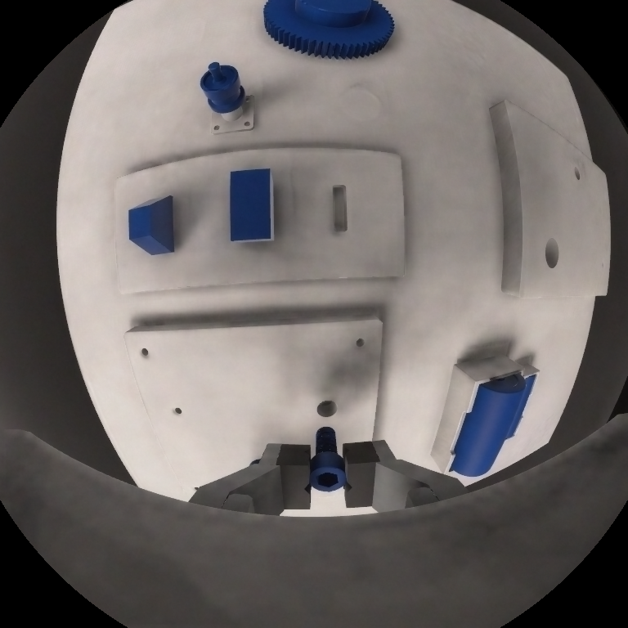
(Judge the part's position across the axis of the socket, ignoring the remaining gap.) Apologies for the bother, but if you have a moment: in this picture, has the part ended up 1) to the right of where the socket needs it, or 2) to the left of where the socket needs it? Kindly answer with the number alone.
2
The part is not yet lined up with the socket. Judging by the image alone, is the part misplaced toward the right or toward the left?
Toward the left
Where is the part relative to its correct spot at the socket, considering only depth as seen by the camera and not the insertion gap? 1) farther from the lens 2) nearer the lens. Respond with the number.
1
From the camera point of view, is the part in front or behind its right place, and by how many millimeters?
Behind, 5.1 mm
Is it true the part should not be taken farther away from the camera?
Yes
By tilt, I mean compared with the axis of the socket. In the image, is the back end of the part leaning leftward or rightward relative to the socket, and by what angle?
Leftward, 5°
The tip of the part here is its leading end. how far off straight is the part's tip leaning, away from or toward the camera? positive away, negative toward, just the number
+9°
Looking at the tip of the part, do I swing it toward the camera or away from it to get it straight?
Toward
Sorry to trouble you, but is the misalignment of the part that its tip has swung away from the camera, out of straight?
Yes
